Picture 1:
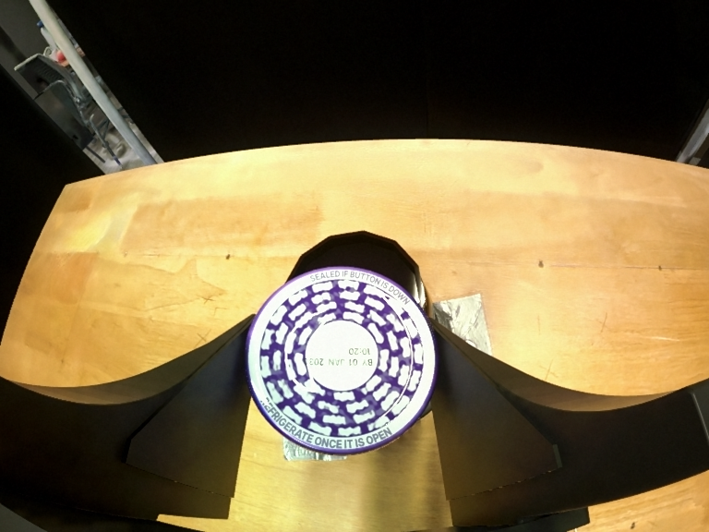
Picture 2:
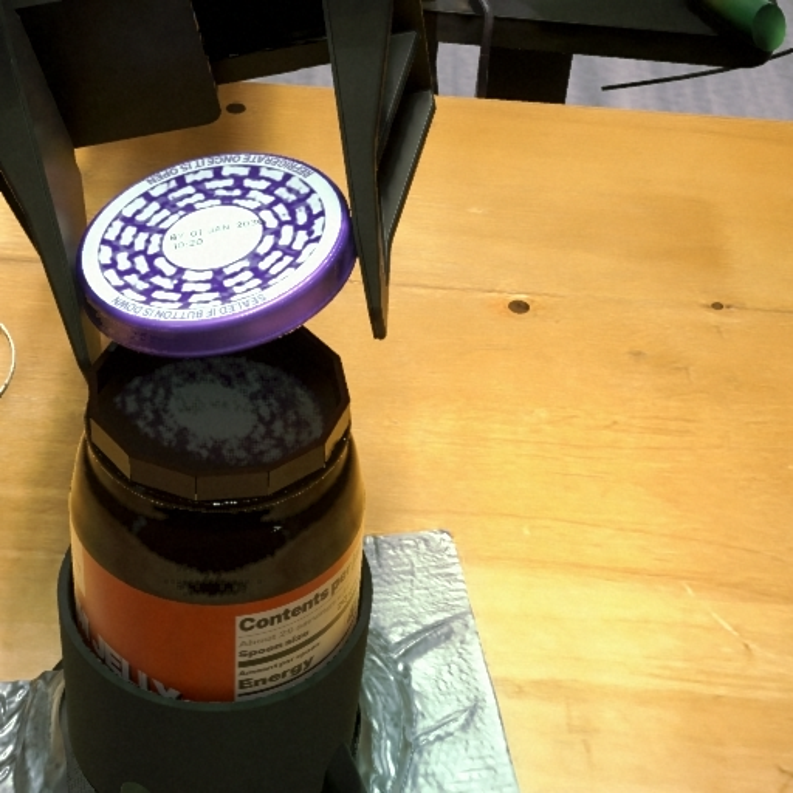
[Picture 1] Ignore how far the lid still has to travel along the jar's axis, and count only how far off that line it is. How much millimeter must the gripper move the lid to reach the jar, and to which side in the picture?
1 mm to the right
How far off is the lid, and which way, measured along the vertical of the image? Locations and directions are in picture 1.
30 mm toward the bottom
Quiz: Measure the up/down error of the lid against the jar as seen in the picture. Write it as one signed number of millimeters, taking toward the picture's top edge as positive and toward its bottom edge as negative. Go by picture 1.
-30 mm
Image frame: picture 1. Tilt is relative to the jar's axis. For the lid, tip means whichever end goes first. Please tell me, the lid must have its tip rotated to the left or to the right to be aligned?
To the right.
